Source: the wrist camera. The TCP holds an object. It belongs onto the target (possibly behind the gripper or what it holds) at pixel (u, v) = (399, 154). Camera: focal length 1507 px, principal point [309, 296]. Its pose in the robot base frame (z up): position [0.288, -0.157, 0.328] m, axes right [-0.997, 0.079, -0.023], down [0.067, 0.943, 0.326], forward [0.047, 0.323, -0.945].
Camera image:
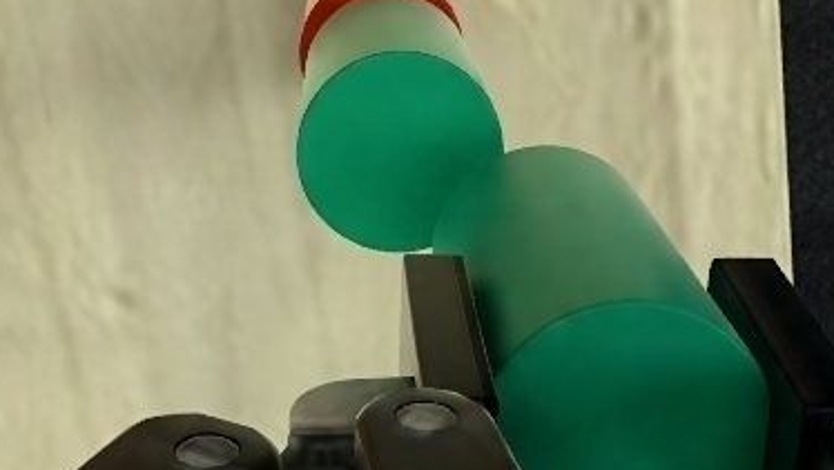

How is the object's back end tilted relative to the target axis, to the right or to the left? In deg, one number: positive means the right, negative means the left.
1
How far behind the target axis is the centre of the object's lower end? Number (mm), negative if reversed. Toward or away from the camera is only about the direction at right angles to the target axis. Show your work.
Leading end at [540, 250], target at [399, 154]
Gap along the axis ≈ 13.5 mm
Pushed straight on, it lands at [529, 222]
Its miss has a component of 100.9 px away from the viewer
Scale that way ≈ 6.78 px/mm
Offset = 100.9 / 6.78 = 14.9 mm
Final answer: 14.9
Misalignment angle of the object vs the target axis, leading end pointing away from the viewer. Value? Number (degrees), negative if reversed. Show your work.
If it were straight, the object would be seen about 19° from end-on
It's seen about 20° from end-on
Its back end leans 20 - 19 = 1° away from the viewer, so its leading end points toward the viewer
Final answer: -1
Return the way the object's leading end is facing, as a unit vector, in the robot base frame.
[0.02, -0.02, -1.00]
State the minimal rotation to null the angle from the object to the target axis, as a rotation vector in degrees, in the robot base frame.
[1, 1, 0]
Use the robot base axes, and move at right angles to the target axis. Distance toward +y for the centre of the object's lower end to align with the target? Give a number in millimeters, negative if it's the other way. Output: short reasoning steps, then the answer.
Move to the right ≈ -14.9 mm, along [-0.98, -0.22, 0.00]
Move away from the viewer ≈ -14.9 mm, along [-0.22, 0.98, 0.00]
y: -14.9 × -0.22 + -14.9 × 0.98 = -11.3 mm
Final answer: -11.3
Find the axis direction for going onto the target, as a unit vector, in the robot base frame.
[0.00, 0.00, -1.00]
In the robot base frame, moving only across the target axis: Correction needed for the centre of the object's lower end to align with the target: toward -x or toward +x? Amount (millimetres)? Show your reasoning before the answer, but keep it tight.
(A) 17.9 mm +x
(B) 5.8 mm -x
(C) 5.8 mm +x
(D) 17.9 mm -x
Move to the right ≈ -14.9 mm, along [-0.98, -0.22, 0.00]
Move away from the viewer ≈ -14.9 mm, along [-0.22, 0.98, 0.00]
x: -14.9 × -0.98 + -14.9 × -0.22 = 17.9 mm
Final answer: A
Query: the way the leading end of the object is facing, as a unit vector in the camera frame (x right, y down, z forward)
[0.01, -0.34, 0.94]
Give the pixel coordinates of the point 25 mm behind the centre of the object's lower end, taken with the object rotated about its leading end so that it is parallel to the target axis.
[566, 312]
